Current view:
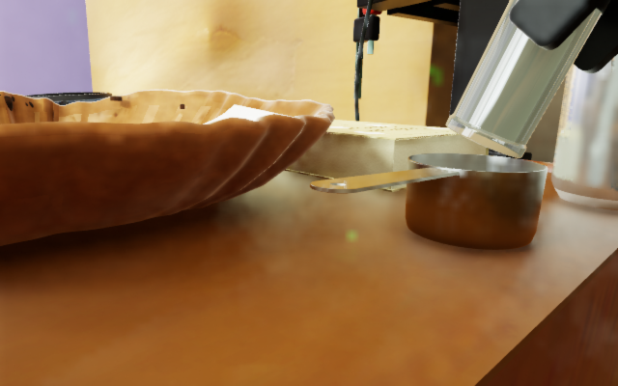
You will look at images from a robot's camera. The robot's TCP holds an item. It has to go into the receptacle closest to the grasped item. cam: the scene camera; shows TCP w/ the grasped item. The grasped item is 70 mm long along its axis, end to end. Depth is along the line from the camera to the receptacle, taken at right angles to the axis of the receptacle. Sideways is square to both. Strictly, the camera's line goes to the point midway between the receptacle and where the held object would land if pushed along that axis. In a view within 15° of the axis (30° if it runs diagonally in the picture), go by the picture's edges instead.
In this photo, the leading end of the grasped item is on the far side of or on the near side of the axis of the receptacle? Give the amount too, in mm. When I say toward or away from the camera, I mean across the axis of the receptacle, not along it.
Unclear from this view: probably between 1 mm to the near side and 14 mm to the far side. A closer look or another angle would help.
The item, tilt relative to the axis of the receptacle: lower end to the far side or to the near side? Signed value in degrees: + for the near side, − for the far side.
-2
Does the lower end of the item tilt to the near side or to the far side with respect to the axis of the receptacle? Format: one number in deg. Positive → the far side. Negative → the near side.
2
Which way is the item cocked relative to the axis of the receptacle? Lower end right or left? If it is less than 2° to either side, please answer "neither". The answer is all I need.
left
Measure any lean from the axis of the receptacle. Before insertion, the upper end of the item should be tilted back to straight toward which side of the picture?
Left
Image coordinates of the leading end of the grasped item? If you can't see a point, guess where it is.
[482, 140]
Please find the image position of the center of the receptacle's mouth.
[474, 161]
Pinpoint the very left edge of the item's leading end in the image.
[445, 124]
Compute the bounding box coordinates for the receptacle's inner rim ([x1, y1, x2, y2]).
[409, 153, 545, 172]
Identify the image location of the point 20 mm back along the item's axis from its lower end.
[506, 95]
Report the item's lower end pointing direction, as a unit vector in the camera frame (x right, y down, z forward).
[-0.34, 0.87, 0.36]
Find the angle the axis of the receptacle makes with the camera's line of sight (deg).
83
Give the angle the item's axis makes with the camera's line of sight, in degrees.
84
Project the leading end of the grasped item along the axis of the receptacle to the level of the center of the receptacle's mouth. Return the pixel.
[480, 161]
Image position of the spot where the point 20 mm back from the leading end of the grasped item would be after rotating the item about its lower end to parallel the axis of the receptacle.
[488, 91]
